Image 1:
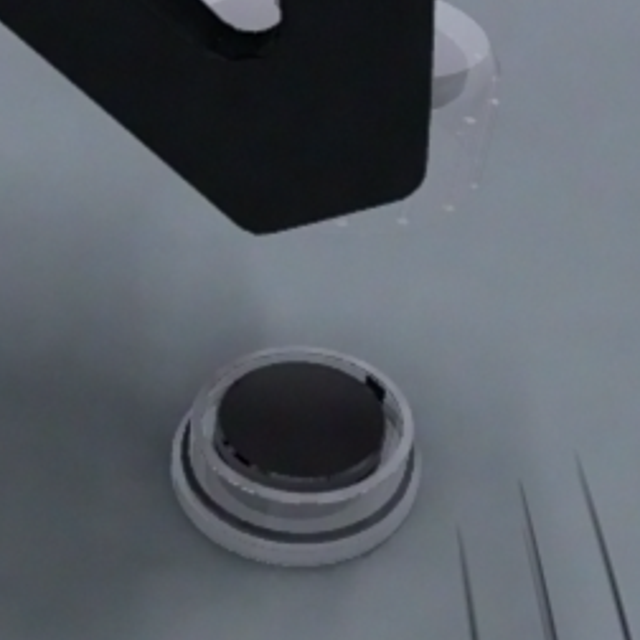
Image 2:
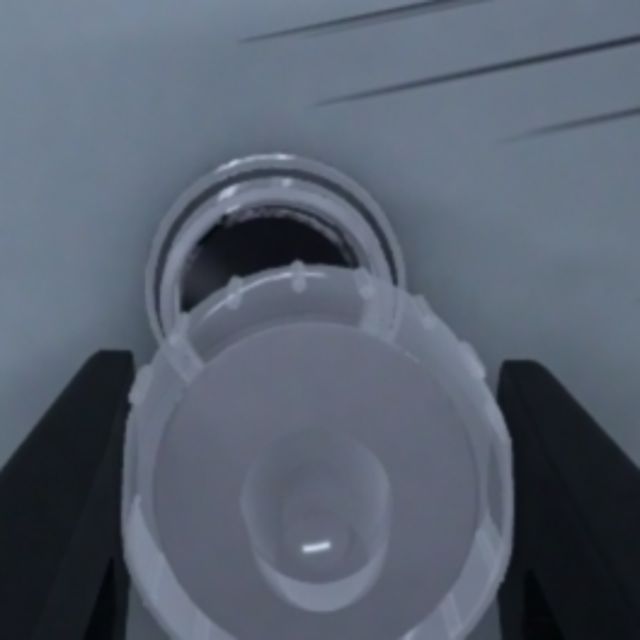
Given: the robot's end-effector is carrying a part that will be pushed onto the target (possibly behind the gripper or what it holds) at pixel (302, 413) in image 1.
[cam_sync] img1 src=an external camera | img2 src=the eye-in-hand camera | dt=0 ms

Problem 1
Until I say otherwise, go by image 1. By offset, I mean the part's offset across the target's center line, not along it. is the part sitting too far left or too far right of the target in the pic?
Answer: too far left
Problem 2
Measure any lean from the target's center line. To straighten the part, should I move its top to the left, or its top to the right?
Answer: Top to the left
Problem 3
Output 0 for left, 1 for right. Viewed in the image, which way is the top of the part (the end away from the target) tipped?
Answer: 1
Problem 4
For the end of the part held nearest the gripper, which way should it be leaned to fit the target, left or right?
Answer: left
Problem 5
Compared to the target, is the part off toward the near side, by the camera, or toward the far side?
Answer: Toward the near side, 3 mm.
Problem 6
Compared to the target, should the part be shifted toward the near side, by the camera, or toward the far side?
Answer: Toward the far side, 3 mm.
